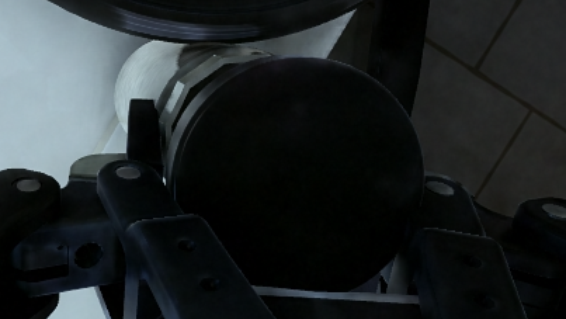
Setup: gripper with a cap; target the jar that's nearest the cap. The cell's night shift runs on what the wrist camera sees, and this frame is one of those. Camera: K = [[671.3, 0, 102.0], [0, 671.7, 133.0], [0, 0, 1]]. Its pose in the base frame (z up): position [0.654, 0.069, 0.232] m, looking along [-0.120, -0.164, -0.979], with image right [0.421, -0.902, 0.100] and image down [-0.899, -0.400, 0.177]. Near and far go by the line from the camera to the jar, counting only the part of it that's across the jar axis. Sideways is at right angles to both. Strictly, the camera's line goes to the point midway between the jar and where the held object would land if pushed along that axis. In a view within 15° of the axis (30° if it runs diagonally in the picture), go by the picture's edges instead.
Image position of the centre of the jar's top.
[248, 138]

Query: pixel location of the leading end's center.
[282, 172]

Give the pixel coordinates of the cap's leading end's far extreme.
[377, 232]

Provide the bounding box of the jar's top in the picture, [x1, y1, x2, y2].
[165, 54, 329, 220]

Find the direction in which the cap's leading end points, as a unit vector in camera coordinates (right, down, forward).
[0.00, -0.16, 0.99]

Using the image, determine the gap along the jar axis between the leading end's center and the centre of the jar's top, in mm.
24.6

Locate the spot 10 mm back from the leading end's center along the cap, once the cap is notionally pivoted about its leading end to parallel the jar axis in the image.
[302, 185]

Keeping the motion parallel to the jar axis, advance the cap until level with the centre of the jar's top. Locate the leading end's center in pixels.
[242, 147]

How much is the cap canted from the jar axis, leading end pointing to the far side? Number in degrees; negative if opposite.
5

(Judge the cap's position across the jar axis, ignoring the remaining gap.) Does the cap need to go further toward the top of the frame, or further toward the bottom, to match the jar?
Further toward the top

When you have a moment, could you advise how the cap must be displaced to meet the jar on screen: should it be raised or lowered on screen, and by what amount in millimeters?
Raised, 2.3 mm

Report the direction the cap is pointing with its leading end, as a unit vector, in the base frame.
[0.03, -0.10, -0.99]

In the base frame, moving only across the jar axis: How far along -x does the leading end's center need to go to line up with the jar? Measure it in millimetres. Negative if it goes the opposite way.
-2.3

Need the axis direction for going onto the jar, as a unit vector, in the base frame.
[0.00, 0.00, -1.00]

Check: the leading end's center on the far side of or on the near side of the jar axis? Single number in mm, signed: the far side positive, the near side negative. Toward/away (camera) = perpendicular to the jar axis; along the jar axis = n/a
-0.1
